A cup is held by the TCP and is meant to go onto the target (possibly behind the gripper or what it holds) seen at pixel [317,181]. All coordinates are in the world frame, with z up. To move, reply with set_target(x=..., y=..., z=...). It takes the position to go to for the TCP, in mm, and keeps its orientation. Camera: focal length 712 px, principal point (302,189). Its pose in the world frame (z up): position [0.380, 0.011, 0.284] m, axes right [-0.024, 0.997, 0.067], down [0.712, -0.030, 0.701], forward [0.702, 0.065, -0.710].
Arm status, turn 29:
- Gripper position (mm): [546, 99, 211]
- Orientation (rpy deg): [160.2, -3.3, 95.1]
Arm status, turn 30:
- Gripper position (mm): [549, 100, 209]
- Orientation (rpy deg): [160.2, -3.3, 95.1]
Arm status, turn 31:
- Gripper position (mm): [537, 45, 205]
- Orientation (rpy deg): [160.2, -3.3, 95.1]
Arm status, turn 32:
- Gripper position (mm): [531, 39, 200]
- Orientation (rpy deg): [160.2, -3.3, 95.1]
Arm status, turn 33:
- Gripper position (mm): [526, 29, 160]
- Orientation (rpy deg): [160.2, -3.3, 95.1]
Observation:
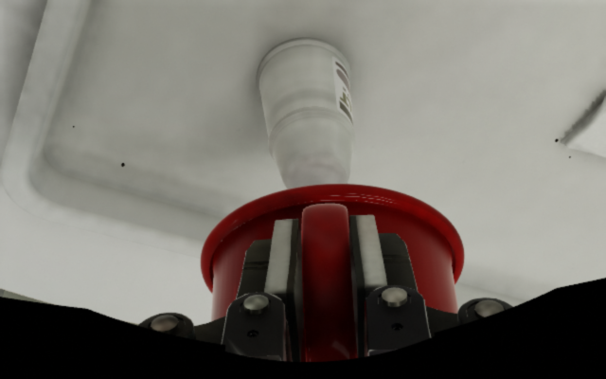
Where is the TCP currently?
[526, 29, 160]
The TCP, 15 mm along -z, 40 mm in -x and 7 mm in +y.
set_target(x=486, y=36, z=145)
